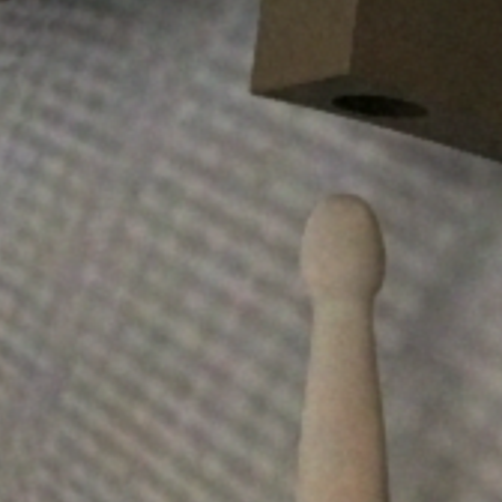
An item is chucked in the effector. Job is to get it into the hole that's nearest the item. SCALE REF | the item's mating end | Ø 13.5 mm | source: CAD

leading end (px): (343, 194)
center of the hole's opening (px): (380, 107)
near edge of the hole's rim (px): (382, 96)
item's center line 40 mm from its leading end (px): (343, 442)
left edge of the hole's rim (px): (330, 101)
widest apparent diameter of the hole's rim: 98 px
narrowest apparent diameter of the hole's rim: 21 px
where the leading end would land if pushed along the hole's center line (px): (352, 114)
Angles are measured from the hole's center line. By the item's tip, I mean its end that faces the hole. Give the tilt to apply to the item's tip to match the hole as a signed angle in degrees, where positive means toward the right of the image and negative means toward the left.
+7°
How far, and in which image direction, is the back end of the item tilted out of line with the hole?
7° to the right
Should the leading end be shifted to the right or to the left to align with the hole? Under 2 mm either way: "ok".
right
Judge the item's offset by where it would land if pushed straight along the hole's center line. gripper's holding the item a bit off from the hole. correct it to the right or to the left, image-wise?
to the right
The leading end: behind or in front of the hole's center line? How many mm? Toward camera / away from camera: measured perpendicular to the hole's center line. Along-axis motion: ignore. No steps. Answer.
behind, 8.2 mm
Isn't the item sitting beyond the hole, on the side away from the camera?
Yes
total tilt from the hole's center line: 8 degrees
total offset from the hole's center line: 9.1 mm
